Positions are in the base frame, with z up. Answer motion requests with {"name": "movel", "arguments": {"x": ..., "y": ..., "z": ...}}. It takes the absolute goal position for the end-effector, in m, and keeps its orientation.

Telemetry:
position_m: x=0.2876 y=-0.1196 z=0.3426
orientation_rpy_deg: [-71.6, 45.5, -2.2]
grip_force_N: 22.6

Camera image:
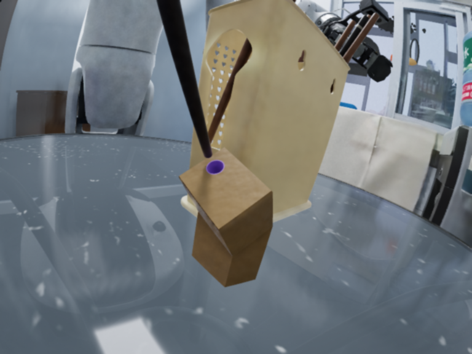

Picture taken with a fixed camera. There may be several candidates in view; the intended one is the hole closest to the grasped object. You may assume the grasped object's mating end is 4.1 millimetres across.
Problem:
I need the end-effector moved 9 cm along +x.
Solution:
{"name": "movel", "arguments": {"x": 0.3776, "y": -0.1196, "z": 0.3426}}
